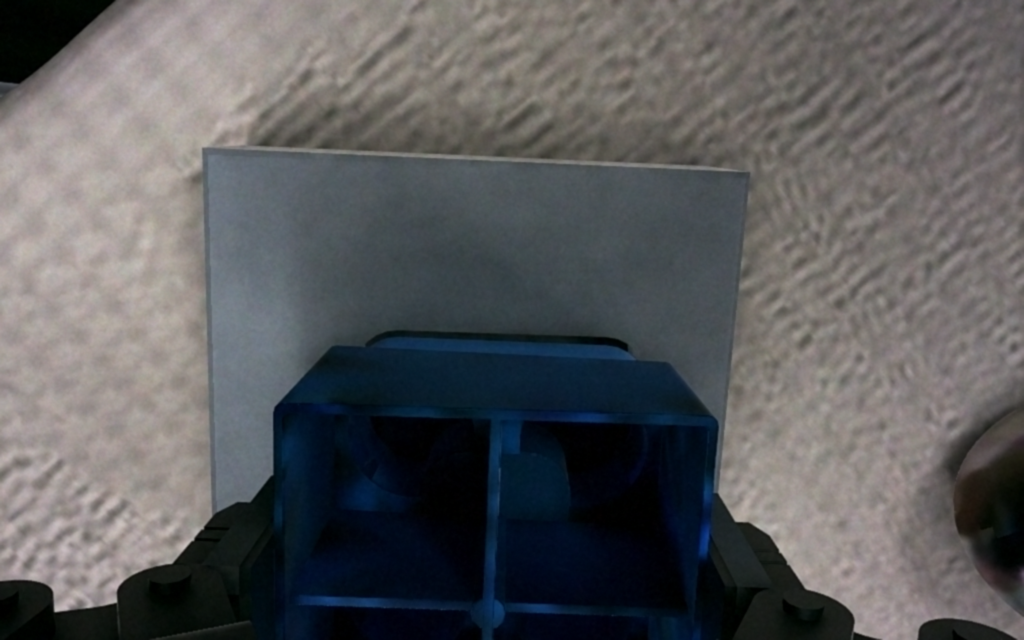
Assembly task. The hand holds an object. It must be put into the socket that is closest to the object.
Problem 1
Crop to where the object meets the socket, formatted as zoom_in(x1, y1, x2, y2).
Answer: zoom_in(270, 70, 840, 640)
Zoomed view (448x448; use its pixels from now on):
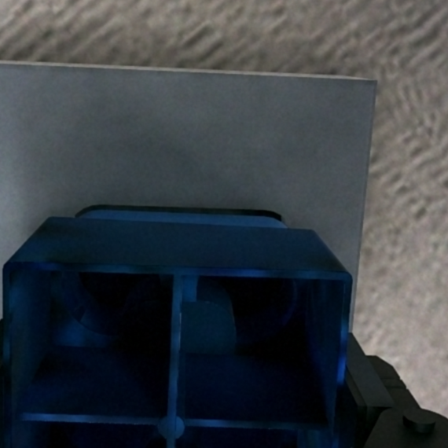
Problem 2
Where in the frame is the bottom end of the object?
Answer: (178,324)
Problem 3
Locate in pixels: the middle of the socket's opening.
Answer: (178,317)
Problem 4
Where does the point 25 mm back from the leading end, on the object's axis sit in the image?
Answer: (175,362)
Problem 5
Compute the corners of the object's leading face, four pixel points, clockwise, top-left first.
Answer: (67,208), (297,217), (282,434), (65,426)
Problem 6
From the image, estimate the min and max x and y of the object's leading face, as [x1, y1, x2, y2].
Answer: [65, 208, 297, 434]
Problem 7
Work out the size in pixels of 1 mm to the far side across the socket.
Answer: 3.5
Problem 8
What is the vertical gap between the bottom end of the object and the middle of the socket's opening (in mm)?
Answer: 3.9
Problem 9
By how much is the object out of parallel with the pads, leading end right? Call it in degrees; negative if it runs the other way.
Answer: 0
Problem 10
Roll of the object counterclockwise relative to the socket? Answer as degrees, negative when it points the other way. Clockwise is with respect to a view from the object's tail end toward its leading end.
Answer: 0
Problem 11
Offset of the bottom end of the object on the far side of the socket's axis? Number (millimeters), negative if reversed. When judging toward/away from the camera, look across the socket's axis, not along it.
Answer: +0.4
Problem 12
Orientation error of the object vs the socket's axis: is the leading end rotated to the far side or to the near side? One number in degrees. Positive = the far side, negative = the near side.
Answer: +3
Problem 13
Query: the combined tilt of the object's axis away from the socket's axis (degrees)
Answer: 4
